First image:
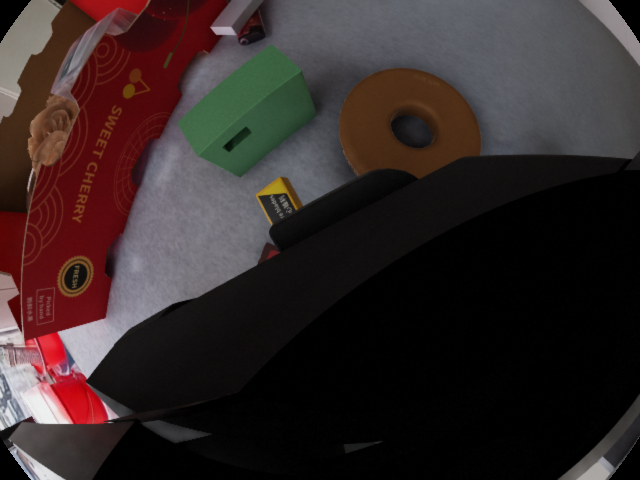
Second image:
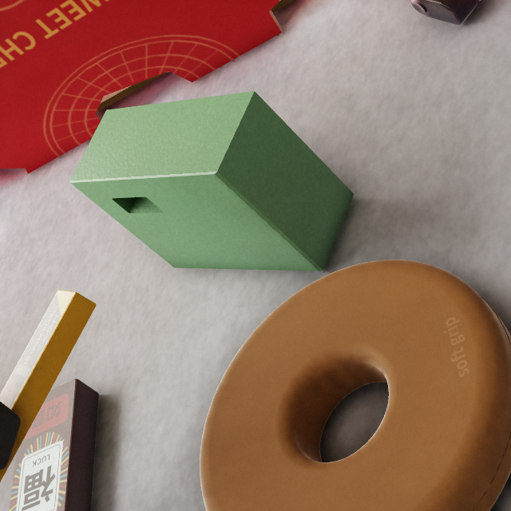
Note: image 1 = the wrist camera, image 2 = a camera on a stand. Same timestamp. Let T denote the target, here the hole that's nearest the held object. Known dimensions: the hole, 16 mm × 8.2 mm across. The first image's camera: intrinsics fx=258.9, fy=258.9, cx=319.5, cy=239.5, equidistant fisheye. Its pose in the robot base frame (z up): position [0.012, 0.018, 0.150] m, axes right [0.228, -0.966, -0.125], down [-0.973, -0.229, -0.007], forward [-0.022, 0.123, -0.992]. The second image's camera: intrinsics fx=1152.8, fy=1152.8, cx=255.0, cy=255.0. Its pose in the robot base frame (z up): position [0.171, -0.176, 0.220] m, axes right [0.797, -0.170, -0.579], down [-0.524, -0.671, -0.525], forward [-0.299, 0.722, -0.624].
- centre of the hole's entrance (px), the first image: (237, 139)
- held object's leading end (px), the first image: (271, 185)
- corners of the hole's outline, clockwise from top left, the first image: (221, 147), (246, 126), (252, 132), (229, 152)
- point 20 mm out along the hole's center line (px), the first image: (257, 166)
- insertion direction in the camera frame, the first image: [-0.61, -0.79, 0.08]
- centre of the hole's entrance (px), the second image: (137, 205)
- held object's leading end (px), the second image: (77, 296)
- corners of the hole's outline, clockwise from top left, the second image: (110, 198), (146, 196), (164, 212), (128, 213)
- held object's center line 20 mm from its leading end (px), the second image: (42, 359)
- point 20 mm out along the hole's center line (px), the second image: (108, 263)
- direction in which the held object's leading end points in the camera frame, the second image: [0.44, -0.87, 0.23]
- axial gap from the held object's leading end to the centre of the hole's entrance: 33.7 mm
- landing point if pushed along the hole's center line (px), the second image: (127, 196)
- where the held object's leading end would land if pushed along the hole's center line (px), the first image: (233, 135)

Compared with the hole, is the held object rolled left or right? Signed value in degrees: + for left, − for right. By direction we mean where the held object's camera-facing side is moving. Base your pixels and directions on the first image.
+14

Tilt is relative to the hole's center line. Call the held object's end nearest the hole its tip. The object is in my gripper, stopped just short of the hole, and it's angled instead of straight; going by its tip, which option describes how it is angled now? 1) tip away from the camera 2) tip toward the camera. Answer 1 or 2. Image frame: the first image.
2

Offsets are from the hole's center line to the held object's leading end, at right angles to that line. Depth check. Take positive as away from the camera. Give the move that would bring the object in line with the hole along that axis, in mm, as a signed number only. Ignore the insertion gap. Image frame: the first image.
+4.7

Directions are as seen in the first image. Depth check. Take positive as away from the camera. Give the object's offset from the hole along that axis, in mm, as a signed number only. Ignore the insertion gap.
-4.7

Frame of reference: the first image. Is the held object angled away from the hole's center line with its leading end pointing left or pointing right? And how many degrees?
8 deg right

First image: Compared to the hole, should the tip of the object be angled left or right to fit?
Left.

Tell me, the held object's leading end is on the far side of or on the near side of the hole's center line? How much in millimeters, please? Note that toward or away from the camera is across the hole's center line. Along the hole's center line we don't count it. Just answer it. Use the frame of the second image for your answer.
2.9 mm to the near side

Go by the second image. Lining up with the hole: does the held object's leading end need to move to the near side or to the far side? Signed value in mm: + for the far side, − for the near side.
+2.9
